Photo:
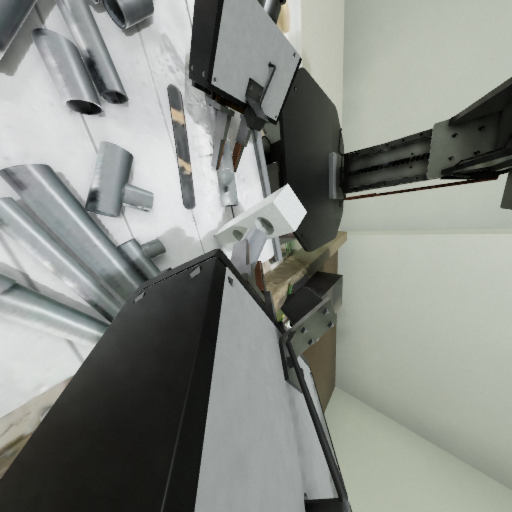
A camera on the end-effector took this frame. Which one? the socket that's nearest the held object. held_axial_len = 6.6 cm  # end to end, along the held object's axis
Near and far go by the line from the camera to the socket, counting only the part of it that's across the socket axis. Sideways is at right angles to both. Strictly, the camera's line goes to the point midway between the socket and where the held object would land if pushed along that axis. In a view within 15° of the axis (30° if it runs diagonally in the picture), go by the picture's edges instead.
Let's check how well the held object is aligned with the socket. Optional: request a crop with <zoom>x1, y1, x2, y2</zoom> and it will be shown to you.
<zoom>220, 180, 320, 280</zoom>
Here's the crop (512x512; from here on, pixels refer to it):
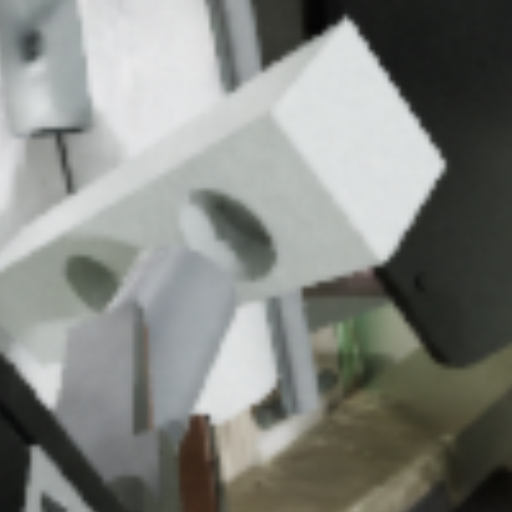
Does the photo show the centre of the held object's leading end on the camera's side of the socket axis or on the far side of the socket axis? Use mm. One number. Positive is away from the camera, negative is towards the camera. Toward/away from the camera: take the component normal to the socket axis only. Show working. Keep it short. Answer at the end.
Leading end at [184, 289], socket at [226, 237]
Gap along the axis ≈ 17.6 mm
Pushed straight in, it lands at [219, 244]
Its miss has a component of 10.1 px away from the camera
Scale that way ≈ 2.43 px/mm
Offset = 10.1 / 2.43 = 4.2 mm
=> 4.2
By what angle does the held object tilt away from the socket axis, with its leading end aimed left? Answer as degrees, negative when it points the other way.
8
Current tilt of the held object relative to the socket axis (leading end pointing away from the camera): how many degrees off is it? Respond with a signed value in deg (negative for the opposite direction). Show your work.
If it were straight, the held object would be seen about 56° from end-on
It's seen about 44° from end-on
Its back end leans 56 - 44 = 12° towards the camera, so its leading end points away from the camera
=> 12
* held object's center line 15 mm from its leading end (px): [165, 329]
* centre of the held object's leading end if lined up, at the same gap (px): [191, 283]
